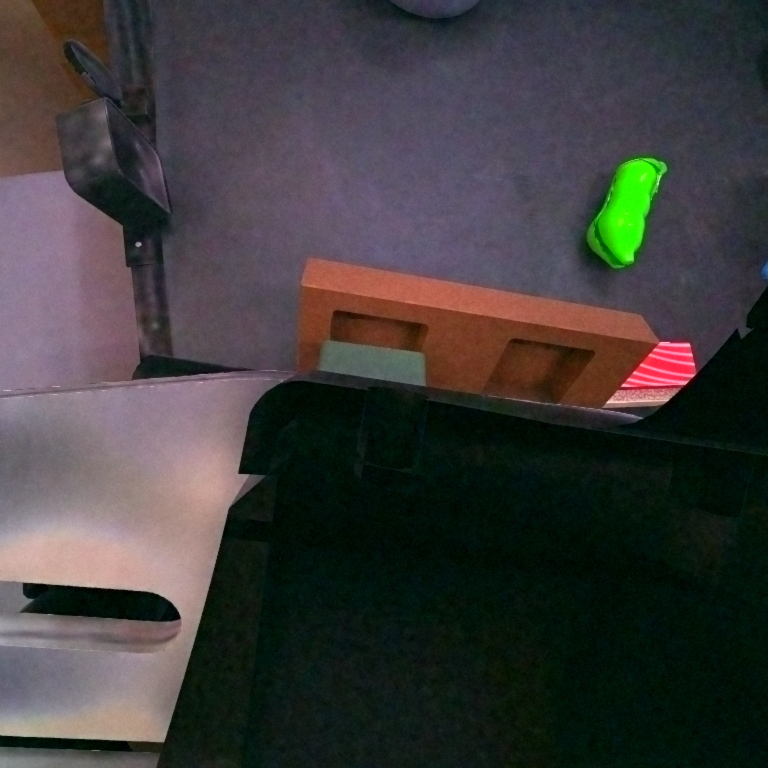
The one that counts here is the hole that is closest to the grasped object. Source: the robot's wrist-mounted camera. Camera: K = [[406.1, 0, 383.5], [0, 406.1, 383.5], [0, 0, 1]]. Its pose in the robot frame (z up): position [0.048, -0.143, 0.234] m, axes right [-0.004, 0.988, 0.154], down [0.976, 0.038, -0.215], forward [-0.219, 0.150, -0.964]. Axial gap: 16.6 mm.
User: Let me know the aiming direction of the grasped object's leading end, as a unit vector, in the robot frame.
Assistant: [-0.90, 0.10, -0.42]
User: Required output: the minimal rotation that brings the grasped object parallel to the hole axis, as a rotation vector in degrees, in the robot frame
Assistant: [-1, -6, 0]
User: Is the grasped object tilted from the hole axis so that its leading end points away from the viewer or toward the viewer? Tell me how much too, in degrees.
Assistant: Toward, 6°
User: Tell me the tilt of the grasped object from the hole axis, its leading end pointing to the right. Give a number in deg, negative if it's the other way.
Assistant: 1
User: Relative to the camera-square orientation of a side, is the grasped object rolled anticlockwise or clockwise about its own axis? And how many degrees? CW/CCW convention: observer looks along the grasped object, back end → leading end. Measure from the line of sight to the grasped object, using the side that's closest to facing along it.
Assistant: Clockwise, 4°
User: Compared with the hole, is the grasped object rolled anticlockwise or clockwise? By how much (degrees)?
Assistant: Anticlockwise, 2°
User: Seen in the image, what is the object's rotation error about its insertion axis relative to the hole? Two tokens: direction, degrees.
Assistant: anticlockwise 2
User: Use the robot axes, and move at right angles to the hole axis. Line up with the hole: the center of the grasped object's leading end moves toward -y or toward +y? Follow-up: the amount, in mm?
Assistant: +y, 1.9 mm
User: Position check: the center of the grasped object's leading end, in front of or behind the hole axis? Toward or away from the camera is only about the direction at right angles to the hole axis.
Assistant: In front
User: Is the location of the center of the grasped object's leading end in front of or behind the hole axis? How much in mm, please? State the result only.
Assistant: In front, 2.0 mm
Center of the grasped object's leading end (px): [368, 378]
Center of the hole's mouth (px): [373, 353]
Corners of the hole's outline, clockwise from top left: [332, 309], [430, 324], [407, 390], [324, 378]
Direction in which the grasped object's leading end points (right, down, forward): [0.04, -0.79, 0.62]
